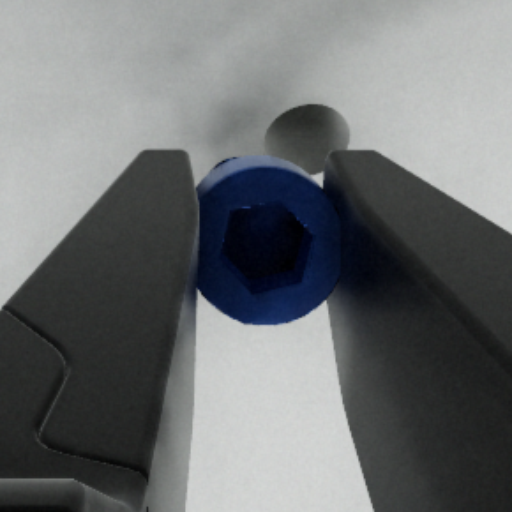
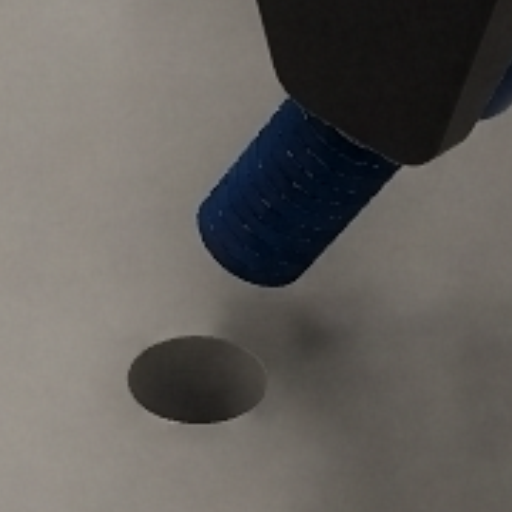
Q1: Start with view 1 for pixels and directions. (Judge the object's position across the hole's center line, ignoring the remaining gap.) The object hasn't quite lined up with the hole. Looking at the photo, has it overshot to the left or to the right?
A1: It has overshot to the left.

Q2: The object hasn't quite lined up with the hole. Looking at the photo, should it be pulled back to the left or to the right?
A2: It should be pulled back to the right.

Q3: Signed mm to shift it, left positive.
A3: -8.3 mm

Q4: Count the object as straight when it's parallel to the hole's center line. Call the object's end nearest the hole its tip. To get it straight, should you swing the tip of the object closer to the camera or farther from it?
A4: closer
